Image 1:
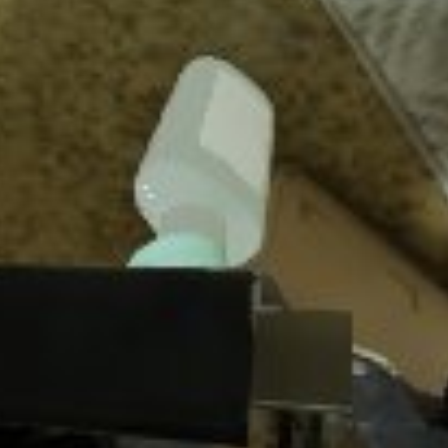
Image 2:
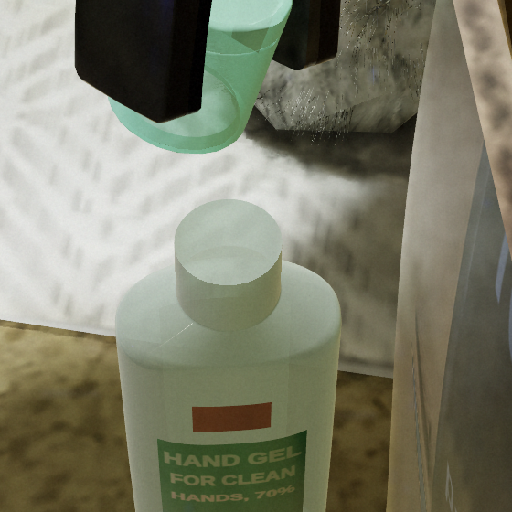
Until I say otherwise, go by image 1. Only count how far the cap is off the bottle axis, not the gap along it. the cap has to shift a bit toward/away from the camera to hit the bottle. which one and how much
away, 12 mm
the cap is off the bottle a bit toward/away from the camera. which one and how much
toward, 12 mm
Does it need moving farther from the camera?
Yes.
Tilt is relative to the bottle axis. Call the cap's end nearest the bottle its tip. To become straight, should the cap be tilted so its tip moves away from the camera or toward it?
It should be tilted so its tip moves away from the camera.
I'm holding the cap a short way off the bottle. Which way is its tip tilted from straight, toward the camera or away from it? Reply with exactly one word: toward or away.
toward
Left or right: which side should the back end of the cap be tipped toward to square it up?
Left
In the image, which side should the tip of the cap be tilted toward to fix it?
Right
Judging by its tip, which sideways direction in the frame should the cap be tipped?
Right
